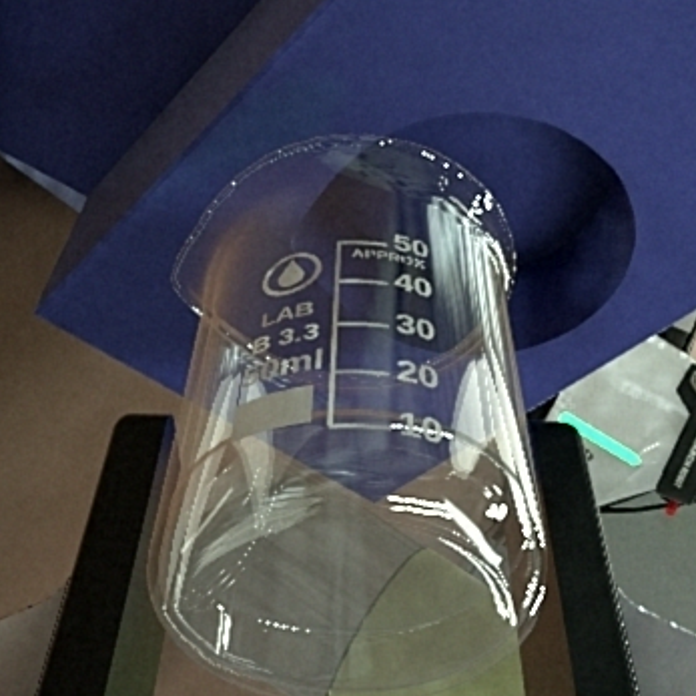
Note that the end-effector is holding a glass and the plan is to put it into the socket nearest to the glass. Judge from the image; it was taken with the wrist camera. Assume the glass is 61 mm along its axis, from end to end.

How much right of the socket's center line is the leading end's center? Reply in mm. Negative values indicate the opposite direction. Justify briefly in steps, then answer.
Leading end at x=344, y=267, socket at x=461, y=246
Gap along the axis ≈ 3.9 mm
Pushed straight in, it lands at x=346, y=251
Its miss has a component of 114.6 px left
Scale that way ≈ 6.36 px/mm
Offset = 114.6 / 6.36 = 18.0 mm
So: -18.0

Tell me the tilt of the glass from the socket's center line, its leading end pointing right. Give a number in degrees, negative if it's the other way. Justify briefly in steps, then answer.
Leading end at x=344, y=267
50 mm back along its center line: x=333, y=536
If it were straight, that would be at x=308, y=554
The difference has a component of 26.0 px right
At about 8.72 px/mm, that's 26.0 / 8.72 = 3.0 mm
Its back end leans asin(3.0 / 50) = 3° that way, so its leading end points left
So: -3

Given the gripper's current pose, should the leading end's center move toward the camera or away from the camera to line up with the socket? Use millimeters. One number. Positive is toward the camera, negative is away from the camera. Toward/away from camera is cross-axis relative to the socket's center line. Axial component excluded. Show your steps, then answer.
Leading end at x=344, y=267, socket at x=461, y=246
Gap along the axis ≈ 3.9 mm
Pushed straight in, it lands at x=346, y=251
Its miss has a component of 12.2 px away from the camera
Scale that way ≈ 4.85 px/mm
Offset = 12.2 / 4.85 = 2.5 mm
So: 2.5

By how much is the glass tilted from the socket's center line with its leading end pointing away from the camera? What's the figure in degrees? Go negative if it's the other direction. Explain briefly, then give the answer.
If it were straight, the glass would be seen about 42° from end-on
It's seen about 38° from end-on
Its back end leans 42 - 38 = 4° toward the camera, so its leading end points away from the camera
So: 4
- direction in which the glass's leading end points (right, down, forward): [-0.02, -0.63, 0.77]
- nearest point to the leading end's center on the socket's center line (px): x=461, y=262
